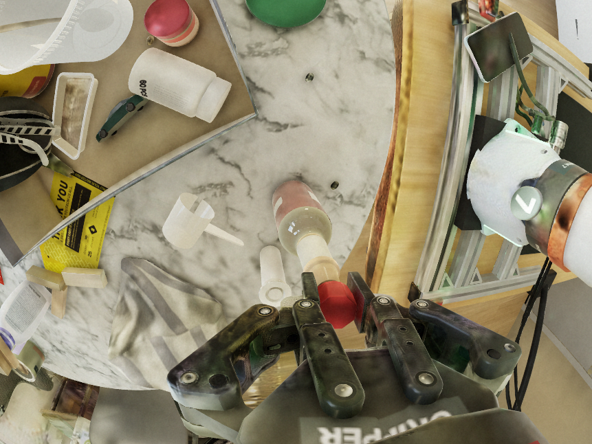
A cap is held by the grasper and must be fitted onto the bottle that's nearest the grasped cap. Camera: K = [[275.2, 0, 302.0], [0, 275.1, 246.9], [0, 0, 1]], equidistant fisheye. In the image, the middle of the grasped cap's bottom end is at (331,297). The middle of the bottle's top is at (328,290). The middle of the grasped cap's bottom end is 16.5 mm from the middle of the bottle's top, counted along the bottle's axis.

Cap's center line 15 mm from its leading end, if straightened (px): (338,315)
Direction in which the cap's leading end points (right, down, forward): [-0.08, -0.43, 0.90]

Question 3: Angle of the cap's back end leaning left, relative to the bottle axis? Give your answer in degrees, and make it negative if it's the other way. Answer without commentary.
3

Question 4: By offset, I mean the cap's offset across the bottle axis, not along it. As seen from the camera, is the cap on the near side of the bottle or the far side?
near

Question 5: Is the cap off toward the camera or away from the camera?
toward the camera
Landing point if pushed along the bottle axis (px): (325,281)
